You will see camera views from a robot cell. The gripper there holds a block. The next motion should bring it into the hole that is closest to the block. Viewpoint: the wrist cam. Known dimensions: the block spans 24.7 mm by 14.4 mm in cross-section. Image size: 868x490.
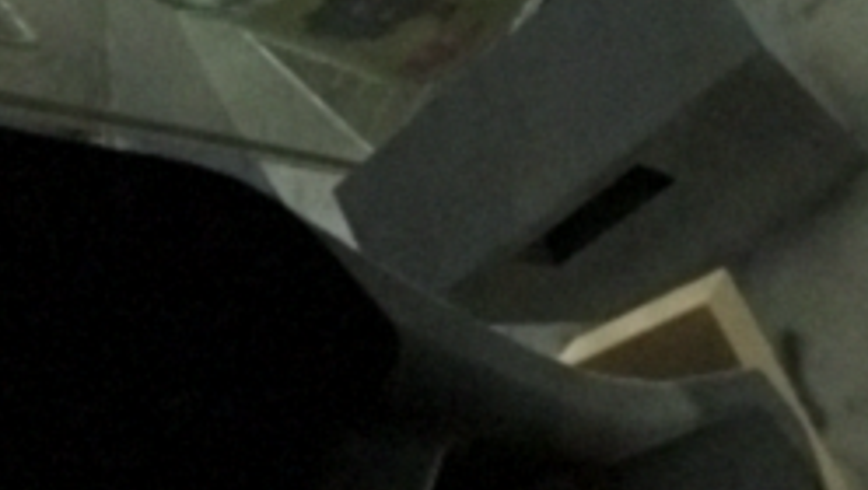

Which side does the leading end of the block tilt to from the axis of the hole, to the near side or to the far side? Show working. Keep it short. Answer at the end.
If it were straight, the block would be seen about 78° from end-on
It's seen about 100° from end-on
Its rear end leans 100 - 78 = 22° to the far side, so its leading end points to the near side
So: near side
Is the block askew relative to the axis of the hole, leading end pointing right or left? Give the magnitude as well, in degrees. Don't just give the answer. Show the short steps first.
Leading end at [633, 321]
10 mm back along its center line: [670, 387]
If it were straight, that would be at [670, 389]
The difference has a component of 1.0 px right
At about 7.83 px/mm, that's 1.0 / 7.83 = 0.1 mm
Its rear end leans asin(0.1 / 10) = 1° that way, so its leading end points left
So: left, 1 degree
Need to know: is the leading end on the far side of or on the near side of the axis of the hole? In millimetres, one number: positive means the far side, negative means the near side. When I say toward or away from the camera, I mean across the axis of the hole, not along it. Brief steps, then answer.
Leading end at [633, 321], hole at [594, 219]
Gap along the axis ≈ 20.4 mm
Pushed straight in, it lands at [562, 192]
Its miss has a component of 39.0 px to the near side
Scale that way ≈ 2.5 px/mm
Offset = 39.0 / 2.5 = 15.6 mm
So: -15.6
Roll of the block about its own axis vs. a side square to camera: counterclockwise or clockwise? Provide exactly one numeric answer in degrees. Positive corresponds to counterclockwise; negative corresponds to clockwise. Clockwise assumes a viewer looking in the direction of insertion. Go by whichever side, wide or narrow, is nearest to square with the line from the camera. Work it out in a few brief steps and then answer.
Across its leading end, its midline runs from [556, 358] to [716, 281]
Square to the camera, that would run from [549, 369] to [715, 273]
So it's rolled about 23° counterclockwise
So: 23
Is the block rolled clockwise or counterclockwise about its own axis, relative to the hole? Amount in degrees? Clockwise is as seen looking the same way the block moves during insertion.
counterclockwise, 1 degree
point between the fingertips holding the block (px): [675, 436]
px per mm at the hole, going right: 6.5
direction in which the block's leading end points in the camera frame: [-0.49, -0.87, -0.12]
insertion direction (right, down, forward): [-0.48, -0.84, 0.27]
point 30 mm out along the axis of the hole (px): [689, 391]
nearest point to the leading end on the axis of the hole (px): [657, 333]
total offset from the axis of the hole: 15.7 mm
